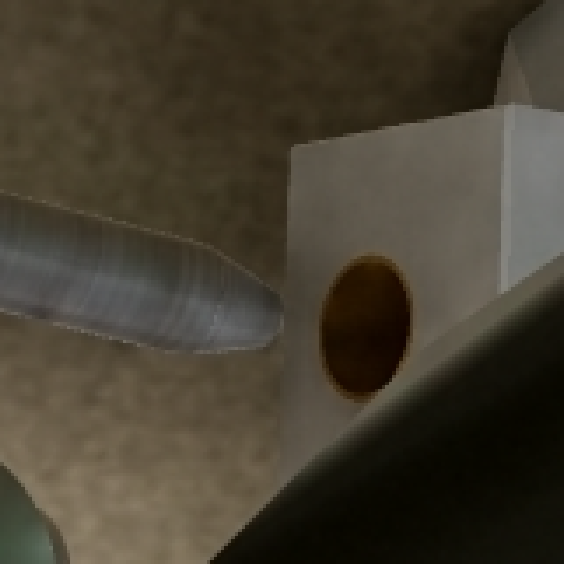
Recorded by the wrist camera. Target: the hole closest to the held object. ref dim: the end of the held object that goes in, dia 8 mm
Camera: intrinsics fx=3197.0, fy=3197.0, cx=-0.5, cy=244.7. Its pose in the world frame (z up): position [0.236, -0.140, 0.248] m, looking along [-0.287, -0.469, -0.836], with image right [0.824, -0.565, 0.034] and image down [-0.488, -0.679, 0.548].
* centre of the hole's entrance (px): (365, 327)
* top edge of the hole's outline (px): (374, 260)
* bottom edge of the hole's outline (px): (356, 394)
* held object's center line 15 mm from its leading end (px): (83, 271)
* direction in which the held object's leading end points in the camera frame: [0.89, 0.23, 0.39]
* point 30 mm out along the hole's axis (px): (30, 280)
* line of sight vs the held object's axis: 62°
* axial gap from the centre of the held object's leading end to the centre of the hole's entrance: 13.2 mm
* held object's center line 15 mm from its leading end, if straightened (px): (96, 295)
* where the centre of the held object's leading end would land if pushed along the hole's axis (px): (414, 339)

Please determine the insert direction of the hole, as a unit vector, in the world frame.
[0.48, -0.81, -0.35]

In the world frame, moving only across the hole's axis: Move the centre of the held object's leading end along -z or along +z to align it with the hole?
-z

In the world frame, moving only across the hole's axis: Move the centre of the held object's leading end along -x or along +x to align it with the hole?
-x

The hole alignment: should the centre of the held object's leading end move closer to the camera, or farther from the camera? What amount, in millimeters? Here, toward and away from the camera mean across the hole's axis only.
farther, 5.7 mm

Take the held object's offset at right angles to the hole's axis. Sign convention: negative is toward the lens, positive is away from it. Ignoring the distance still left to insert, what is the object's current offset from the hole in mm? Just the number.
-5.7

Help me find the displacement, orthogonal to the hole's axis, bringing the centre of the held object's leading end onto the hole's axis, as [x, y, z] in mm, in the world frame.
[-3.5, -0.1, -4.5]

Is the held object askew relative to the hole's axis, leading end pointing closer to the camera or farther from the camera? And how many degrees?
closer, 9°

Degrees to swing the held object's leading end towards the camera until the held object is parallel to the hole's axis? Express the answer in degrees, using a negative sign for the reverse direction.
-9
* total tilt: 11°
